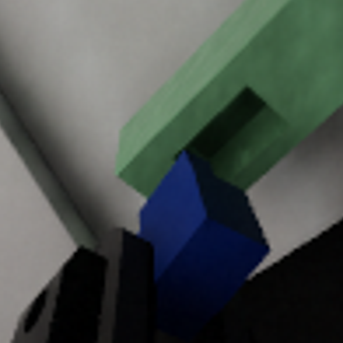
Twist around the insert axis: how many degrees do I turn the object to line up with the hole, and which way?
9.0°, clockwise

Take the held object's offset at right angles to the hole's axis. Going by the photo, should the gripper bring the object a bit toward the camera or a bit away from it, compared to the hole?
A bit toward the camera, 3.3 mm.

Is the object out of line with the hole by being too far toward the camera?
No

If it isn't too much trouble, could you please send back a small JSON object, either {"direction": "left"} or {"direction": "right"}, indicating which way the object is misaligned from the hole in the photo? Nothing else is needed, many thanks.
{"direction": "left"}

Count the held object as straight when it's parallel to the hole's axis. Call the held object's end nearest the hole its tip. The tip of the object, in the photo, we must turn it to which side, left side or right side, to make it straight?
right
